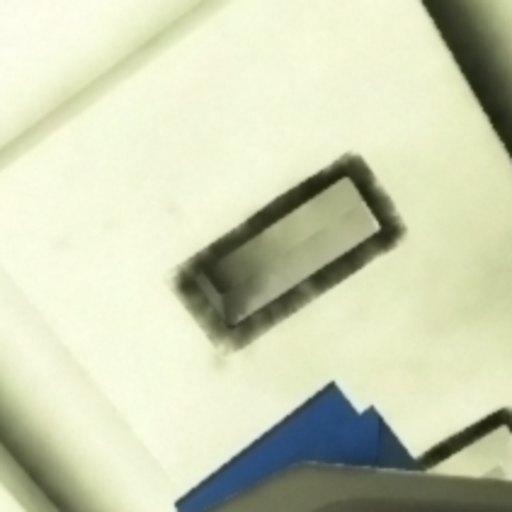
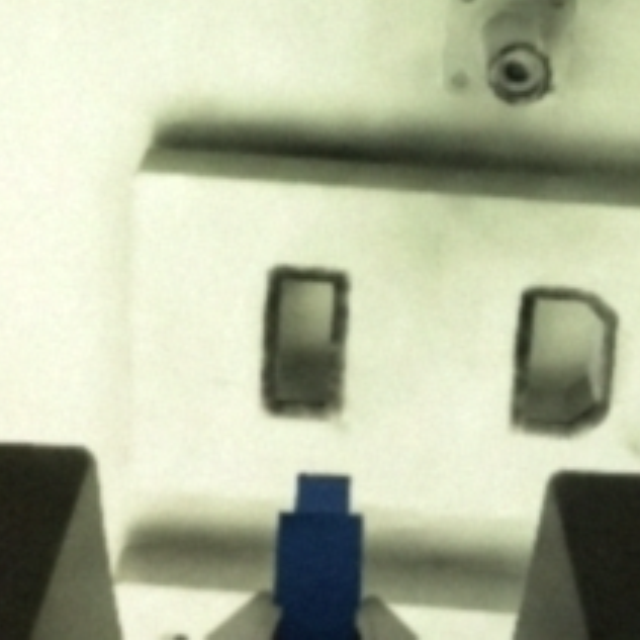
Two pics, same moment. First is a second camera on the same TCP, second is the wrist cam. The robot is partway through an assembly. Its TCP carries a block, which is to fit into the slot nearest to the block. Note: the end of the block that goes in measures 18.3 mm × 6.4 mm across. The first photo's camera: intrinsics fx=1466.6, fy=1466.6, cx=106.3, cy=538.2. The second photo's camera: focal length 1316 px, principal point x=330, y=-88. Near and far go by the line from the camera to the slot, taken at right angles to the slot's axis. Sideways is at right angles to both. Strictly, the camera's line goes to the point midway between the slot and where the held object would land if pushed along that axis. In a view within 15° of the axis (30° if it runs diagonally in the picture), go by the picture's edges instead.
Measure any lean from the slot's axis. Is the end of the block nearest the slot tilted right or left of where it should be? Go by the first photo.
left
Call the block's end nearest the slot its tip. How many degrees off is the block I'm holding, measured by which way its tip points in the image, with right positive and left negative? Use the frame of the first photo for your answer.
-7°
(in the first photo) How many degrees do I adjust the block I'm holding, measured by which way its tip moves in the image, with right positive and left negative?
7°
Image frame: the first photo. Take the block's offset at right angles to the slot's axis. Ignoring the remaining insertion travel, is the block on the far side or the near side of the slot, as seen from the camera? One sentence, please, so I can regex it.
It is on the far side.
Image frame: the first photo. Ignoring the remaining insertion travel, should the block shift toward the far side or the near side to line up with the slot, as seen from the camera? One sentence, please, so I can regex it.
It should shift toward the near side.
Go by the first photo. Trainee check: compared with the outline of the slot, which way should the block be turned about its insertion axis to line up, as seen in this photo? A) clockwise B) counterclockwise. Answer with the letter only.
A
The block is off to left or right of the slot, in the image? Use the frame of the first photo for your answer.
Left
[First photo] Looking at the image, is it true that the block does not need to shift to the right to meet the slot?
No
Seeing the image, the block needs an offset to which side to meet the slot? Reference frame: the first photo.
The right
